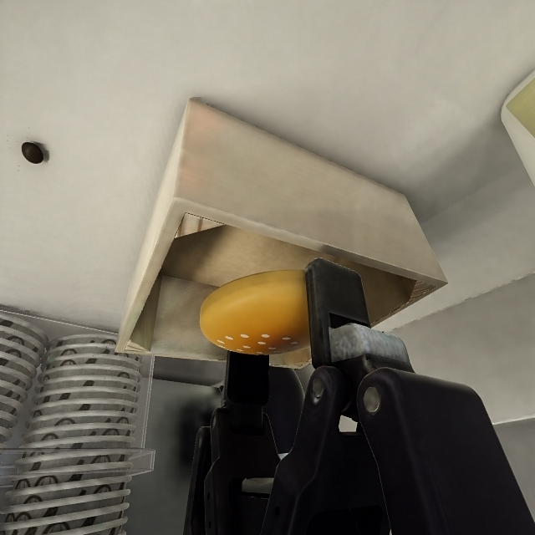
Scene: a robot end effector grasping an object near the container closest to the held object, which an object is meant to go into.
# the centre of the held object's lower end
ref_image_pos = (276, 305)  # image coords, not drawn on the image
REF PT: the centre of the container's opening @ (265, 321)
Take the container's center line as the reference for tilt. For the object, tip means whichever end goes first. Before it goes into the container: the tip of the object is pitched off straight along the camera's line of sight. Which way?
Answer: Toward the lens

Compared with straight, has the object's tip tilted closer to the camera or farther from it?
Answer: Closer to the camera.

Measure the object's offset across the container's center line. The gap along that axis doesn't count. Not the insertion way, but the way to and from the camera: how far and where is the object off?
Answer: 28 mm too close to the camera
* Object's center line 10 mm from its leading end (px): (279, 326)
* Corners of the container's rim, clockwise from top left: (184, 211), (435, 285), (298, 366), (123, 351)
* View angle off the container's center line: 64 degrees
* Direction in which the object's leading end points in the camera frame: [-0.10, -0.85, 0.51]
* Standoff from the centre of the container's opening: 6 mm
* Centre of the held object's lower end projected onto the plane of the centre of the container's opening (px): (275, 294)
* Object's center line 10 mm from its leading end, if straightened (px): (279, 325)
